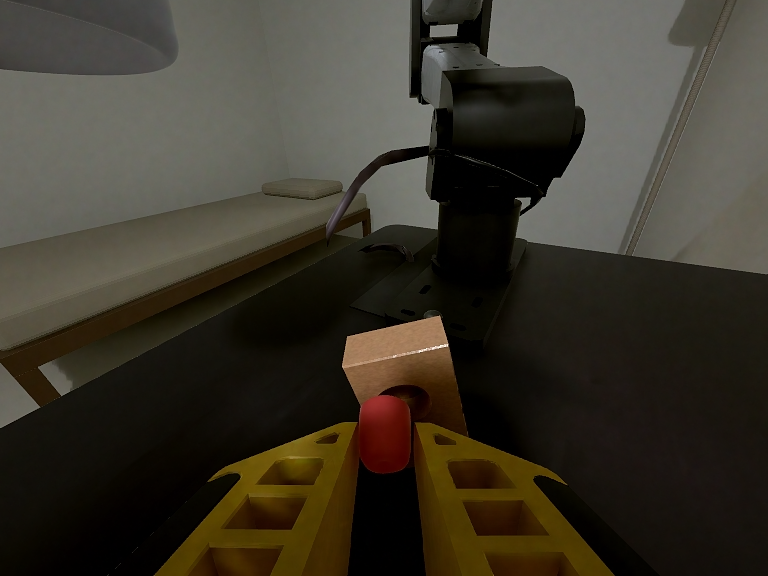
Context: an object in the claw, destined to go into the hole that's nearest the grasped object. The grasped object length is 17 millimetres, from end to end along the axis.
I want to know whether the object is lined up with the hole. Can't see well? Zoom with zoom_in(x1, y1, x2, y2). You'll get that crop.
zoom_in(290, 330, 470, 510)
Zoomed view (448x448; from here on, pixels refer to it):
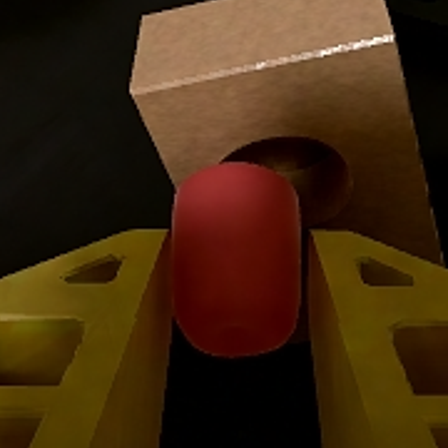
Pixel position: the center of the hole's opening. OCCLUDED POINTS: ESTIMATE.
x=283, y=186
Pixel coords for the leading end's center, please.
x=236, y=199
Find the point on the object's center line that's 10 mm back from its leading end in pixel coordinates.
x=236, y=274
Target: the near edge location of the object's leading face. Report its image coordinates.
x=233, y=158
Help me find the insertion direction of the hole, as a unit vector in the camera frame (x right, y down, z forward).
[0.00, -0.48, 0.88]
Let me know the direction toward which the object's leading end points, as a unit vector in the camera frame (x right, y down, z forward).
[0.01, -0.54, 0.84]
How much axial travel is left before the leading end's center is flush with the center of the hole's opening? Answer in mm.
3.4 mm
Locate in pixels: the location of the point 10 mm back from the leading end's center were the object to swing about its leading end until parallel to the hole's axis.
x=236, y=271
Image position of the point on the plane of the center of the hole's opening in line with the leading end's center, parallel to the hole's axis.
x=236, y=177
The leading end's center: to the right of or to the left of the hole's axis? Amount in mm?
6.2 mm left
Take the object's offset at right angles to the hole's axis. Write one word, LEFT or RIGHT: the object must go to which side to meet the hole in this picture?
RIGHT
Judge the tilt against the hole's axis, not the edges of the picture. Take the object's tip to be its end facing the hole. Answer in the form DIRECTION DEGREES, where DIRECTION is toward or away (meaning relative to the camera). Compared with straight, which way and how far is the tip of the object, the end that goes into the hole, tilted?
toward 4
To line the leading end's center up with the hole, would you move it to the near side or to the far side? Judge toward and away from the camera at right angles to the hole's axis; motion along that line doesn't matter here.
far side
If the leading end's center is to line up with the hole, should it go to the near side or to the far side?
far side
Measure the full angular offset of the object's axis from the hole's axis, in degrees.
4
